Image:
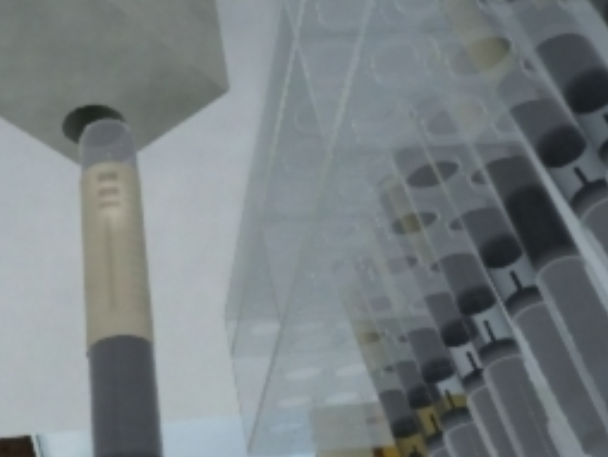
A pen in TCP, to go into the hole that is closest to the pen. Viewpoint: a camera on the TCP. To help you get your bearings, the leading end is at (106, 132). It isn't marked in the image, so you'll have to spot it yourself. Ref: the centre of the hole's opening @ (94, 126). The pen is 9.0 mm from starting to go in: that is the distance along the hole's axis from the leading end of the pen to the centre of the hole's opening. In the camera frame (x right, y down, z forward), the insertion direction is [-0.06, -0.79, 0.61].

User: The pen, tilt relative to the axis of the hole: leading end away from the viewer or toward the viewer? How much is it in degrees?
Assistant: 0°

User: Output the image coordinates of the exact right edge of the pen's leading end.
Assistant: (132, 131)

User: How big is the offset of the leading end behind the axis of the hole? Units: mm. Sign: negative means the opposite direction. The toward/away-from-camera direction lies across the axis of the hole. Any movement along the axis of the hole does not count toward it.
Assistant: -8.2

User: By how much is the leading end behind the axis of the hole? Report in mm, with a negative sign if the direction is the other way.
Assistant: -8.2

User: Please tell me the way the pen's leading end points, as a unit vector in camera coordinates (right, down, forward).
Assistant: [-0.07, -0.79, 0.60]

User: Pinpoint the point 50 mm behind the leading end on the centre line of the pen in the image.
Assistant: (124, 391)

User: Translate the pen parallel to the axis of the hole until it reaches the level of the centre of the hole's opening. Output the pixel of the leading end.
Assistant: (104, 95)

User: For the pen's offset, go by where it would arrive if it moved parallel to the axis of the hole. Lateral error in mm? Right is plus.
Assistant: 2.2 mm

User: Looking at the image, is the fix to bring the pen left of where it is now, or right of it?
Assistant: The fix is to bring it left.
